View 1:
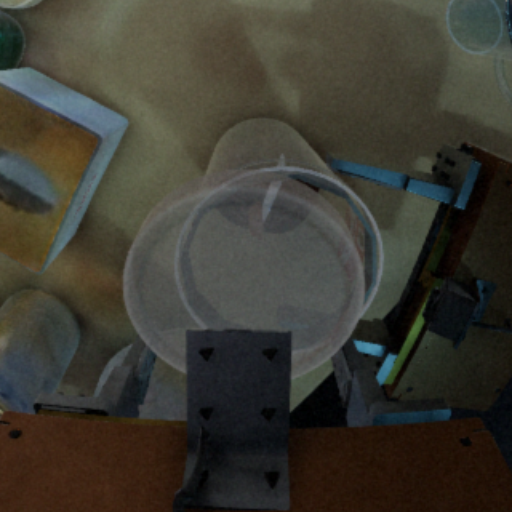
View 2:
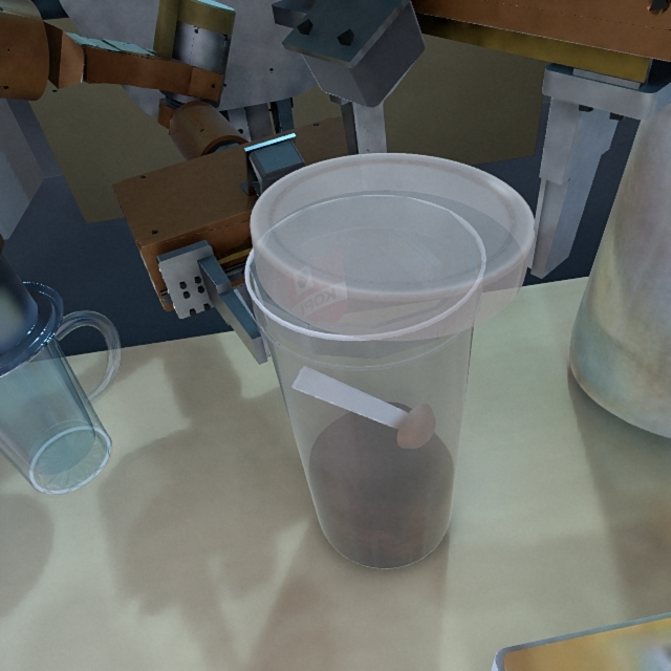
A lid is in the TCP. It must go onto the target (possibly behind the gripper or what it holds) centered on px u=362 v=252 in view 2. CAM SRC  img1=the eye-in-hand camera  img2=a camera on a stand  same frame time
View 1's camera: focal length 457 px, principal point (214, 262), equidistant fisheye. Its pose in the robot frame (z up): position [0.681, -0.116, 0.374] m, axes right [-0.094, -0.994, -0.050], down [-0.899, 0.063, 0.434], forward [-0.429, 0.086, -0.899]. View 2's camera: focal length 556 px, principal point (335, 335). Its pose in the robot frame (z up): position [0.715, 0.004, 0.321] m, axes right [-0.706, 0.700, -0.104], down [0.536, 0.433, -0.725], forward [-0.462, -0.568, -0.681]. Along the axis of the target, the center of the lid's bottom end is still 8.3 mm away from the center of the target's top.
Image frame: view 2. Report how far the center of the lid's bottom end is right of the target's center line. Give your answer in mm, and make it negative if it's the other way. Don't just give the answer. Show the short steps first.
Leading end at (388, 252), target at (362, 252)
Gap along the axis ≈ 8.3 mm
Pushed straight on, it lands at (389, 270)
Its miss has a component of 25.7 px right
Scale that way ≈ 2.6 px/mm
Offset = 25.7 / 2.6 = 9.9 mm
=> 9.9

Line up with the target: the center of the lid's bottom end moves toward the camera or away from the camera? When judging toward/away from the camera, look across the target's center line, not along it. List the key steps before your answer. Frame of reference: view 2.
View 2: leading end at (388, 252), target at (362, 252)
View 1: leading end at (244, 278), target at (281, 272)
Let g be the gap along the axis, d the offset away from view 2's camera, and s the offset to the right in view 2
s ≈ 9.9 mm
In view 2 it looks -0.8 mm out along the axis: 0.82 g + 0.57 d - 0.02 s = -0.8
In view 1 it looks -15.9 mm across the axis (right is positive): 0.61 d - 0.8 s = -15.9
Solving: g = 8.4 mm, d = -13.1 mm
=> away

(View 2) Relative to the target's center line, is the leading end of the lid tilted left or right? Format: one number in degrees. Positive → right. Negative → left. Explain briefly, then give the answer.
Leading end at (388, 252)
10 mm back along its center line: (389, 228)
If it were straight, that would be at (387, 228)
The difference has a component of 2.3 px right
At about 2.83 px/mm, that's 2.3 / 2.83 = 0.8 mm
Its back end leans asin(0.8 / 10) = 5° that way, so its leading end points left
=> -5

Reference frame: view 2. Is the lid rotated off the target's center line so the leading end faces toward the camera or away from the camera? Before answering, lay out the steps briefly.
If it were straight, the lid would be seen about 55° from end-on
It's seen about 57° from end-on
Its back end leans 57 - 55 = 2° away from the camera, so its leading end points toward the camera
=> toward

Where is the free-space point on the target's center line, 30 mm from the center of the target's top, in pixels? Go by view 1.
(287, 307)

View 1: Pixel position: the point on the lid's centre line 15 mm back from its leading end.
(243, 298)

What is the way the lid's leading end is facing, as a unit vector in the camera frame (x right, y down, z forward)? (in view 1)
[0.08, -0.51, 0.86]

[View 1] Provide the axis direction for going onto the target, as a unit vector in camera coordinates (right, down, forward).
[0.05, -0.43, 0.90]

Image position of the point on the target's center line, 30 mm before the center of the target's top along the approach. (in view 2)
(356, 183)

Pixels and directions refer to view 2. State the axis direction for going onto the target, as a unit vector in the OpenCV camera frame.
[0.10, 0.73, 0.68]

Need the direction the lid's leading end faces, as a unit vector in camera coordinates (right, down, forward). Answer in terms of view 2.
[0.02, 0.75, 0.66]

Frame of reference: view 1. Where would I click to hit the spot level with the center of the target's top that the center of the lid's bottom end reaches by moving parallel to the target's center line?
(244, 269)

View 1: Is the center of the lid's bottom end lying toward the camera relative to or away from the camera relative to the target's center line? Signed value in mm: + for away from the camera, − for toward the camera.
-3.1

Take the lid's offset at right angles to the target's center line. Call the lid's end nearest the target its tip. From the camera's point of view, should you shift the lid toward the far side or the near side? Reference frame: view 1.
The far side
